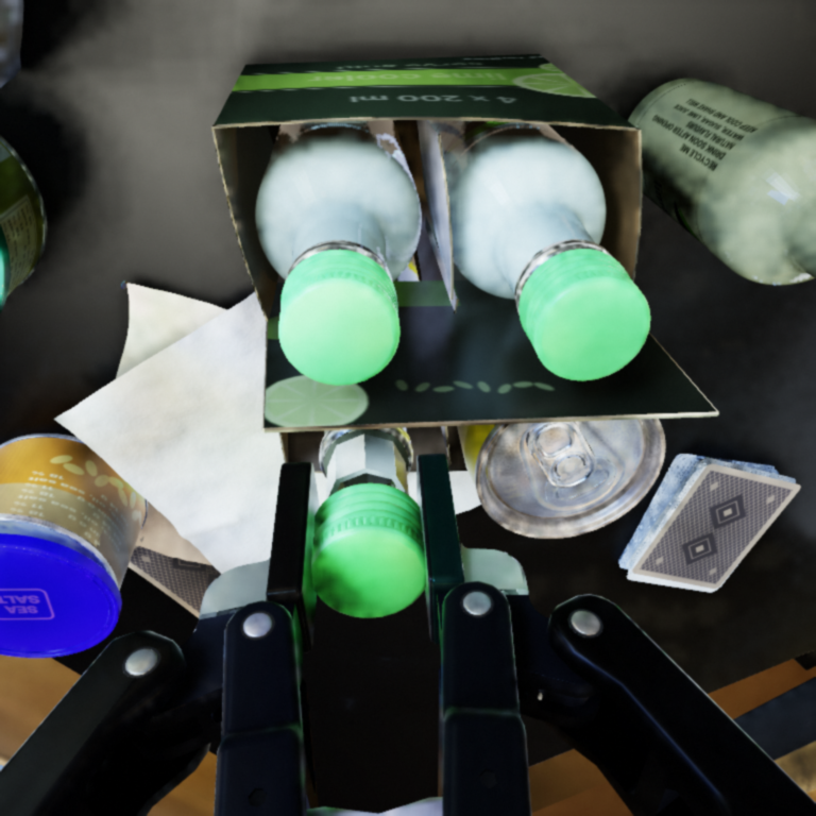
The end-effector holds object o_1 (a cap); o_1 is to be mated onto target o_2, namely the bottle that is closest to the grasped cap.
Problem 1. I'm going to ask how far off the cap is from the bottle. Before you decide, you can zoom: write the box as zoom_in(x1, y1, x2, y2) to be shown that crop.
zoom_in(210, 370, 450, 610)
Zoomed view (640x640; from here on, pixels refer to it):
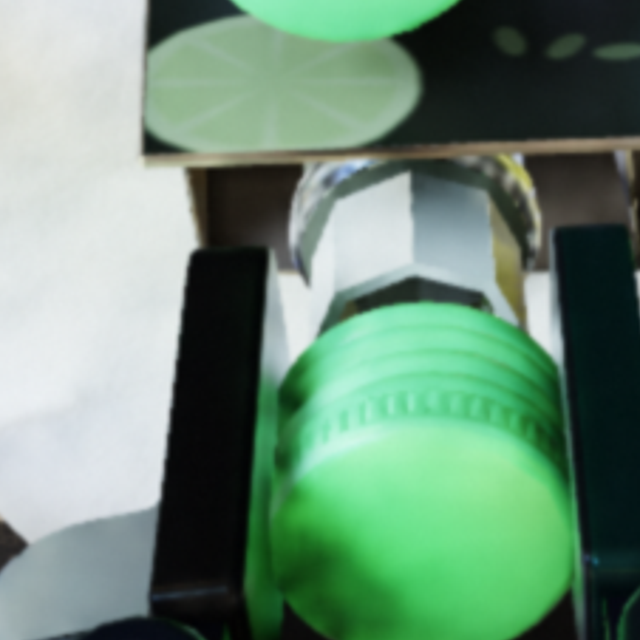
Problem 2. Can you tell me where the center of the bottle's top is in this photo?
[419, 346]
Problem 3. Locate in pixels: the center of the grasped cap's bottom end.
[423, 414]
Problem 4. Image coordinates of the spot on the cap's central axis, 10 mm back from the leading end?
[425, 492]
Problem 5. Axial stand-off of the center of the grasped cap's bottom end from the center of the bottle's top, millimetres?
13.3 mm
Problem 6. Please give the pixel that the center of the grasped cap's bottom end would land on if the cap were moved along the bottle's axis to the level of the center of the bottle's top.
[419, 313]
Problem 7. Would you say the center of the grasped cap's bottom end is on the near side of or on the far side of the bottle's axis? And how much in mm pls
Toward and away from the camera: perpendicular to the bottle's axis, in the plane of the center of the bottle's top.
4.1 mm to the near side
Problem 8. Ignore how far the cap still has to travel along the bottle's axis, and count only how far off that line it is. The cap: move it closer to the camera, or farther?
Farther
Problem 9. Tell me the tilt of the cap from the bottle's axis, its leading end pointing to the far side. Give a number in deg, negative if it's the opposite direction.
5.4
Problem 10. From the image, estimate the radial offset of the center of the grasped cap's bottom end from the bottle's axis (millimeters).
4.1
